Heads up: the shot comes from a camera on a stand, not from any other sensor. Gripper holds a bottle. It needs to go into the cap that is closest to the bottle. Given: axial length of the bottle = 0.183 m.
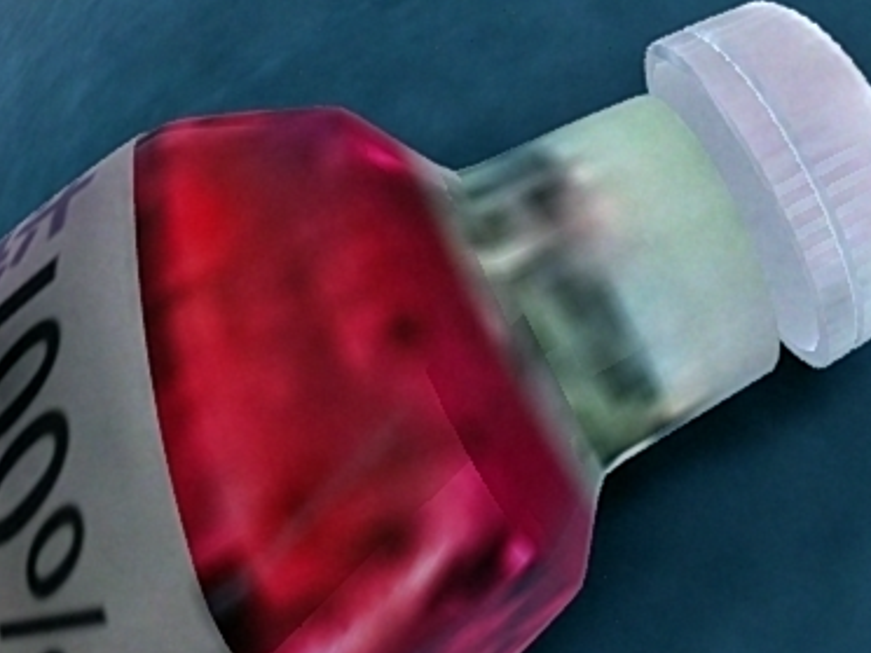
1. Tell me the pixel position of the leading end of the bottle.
(697, 236)
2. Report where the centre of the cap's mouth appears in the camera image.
(730, 209)
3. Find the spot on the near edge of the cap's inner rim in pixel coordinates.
(767, 188)
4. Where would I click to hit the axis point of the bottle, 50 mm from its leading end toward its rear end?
(292, 460)
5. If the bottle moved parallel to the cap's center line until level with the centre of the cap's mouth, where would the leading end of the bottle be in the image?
(731, 218)
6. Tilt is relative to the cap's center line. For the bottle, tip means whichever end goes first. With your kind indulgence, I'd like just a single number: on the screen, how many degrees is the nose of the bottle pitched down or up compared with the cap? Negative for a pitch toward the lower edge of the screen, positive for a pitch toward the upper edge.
-2.4°
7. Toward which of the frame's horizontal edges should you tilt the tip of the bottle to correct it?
Toward the top edge
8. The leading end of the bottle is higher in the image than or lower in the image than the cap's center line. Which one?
lower
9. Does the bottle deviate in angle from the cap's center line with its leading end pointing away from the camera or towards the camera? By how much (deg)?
away, 7.0°
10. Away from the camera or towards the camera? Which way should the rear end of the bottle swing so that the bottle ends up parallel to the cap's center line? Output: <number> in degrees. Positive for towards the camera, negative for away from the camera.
-7.0
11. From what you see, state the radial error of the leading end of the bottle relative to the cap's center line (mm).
2 mm
